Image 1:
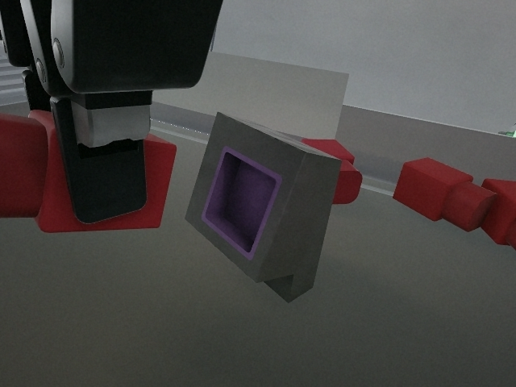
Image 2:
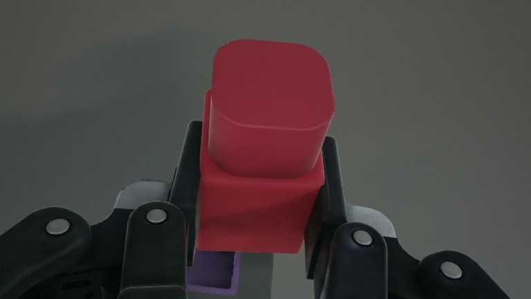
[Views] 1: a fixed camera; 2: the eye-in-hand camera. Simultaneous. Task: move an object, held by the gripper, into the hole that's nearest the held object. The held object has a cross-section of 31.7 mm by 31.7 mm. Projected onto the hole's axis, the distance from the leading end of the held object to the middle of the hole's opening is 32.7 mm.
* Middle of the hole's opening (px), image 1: (237, 200)
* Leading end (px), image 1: (148, 175)
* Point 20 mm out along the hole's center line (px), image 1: (199, 199)
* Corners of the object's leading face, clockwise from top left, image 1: (138, 127), (178, 145), (159, 229), (124, 199)
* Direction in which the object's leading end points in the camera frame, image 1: [0.69, 0.03, 0.73]
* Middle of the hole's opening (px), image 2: (192, 241)
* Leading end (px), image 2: (248, 206)
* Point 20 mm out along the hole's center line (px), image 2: (192, 215)
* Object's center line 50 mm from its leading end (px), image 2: (269, 103)
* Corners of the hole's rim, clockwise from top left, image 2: (157, 198), (240, 208), (230, 289), (137, 278)
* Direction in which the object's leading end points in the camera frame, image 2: [-0.13, 0.60, 0.79]
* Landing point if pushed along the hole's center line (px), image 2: (240, 250)
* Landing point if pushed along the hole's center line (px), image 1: (213, 180)
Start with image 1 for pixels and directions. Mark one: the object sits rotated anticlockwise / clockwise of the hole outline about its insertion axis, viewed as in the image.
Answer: anticlockwise
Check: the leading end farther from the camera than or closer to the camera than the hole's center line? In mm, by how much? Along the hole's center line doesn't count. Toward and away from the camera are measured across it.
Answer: Farther, 17 mm
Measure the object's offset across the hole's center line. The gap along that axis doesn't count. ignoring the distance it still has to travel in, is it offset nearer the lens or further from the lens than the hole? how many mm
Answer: further from the lens, 17 mm
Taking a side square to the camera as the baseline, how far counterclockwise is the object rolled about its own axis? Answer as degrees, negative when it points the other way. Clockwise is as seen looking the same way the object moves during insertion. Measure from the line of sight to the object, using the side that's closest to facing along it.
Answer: -15
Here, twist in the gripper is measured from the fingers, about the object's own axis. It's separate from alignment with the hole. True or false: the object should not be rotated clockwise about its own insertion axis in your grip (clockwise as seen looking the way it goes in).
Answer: False
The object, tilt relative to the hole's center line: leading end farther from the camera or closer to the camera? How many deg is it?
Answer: Closer, 1 deg
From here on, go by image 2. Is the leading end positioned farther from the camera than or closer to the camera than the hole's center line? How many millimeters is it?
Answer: Closer, 2 mm
